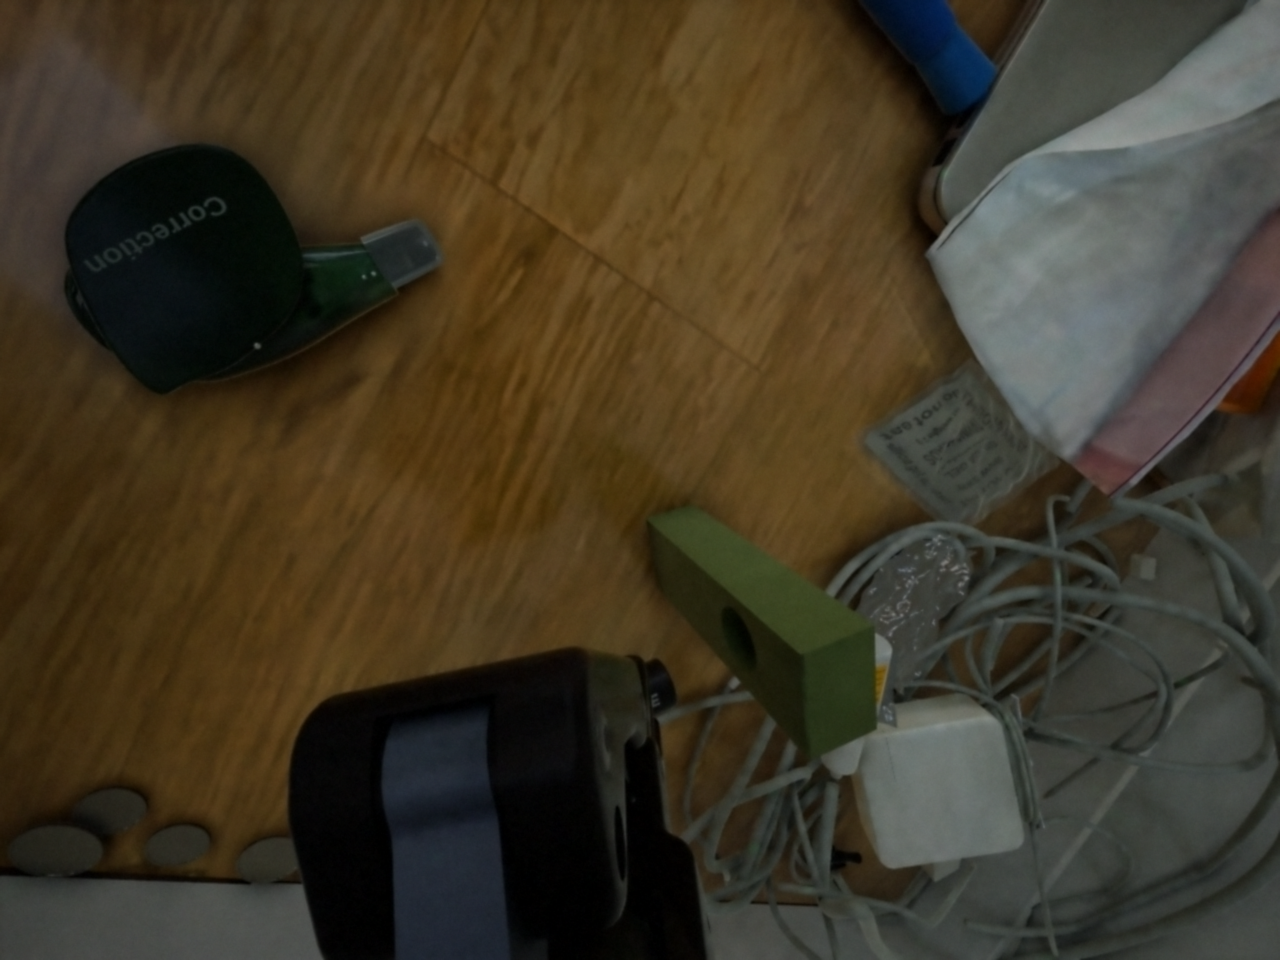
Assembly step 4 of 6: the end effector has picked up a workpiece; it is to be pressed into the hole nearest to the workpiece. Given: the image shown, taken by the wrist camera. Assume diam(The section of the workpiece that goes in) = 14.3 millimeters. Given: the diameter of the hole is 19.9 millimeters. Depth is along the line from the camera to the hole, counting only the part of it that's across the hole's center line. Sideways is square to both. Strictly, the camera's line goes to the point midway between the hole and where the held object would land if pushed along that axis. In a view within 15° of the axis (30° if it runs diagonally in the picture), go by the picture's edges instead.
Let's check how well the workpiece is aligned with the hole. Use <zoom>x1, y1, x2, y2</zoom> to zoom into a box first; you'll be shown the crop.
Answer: <zoom>630, 560, 800, 730</zoom>
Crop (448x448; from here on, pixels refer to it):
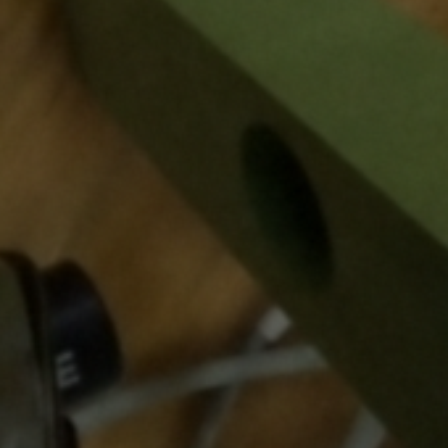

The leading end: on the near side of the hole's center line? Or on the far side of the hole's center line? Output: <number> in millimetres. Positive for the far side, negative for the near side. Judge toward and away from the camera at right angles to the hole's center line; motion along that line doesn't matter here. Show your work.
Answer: Leading end at [95, 319], hole at [284, 208]
Gap along the axis ≈ 23.5 mm
Pushed straight in, it lands at [286, 245]
Its miss has a component of 12.4 px to the far side
Scale that way ≈ 3.21 px/mm
Offset = 12.4 / 3.21 = 3.9 mm
Answer: +3.9

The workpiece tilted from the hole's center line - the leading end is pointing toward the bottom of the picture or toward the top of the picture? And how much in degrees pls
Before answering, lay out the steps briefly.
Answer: Leading end at [95, 319]
10 mm back along its center line: [11, 358]
If it were straight, that would be at [8, 353]
The difference has a component of 6.0 px toward the bottom of the picture
At about 10.12 px/mm, that's 6.0 / 10.12 = 0.6 mm
Its tail end leans asin(0.6 / 10) = 3° that way, so its leading end points toward the top of the picture
Answer: up, 3 deg

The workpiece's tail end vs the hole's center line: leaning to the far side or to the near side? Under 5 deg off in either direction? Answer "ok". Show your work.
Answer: If it were straight, the workpiece would be seen about 77° from end-on
It's seen about 75° from end-on
Its tail end leans 77 - 75 = 2° to the near side, so its leading end points to the far side
Answer: ok
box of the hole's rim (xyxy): [240, 121, 333, 299]
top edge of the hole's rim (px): [249, 122]
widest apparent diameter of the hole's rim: 190 px
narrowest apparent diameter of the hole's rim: 64 px
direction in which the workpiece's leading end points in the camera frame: [0.90, -0.29, 0.33]
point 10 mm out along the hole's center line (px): [204, 239]
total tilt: 4 deg
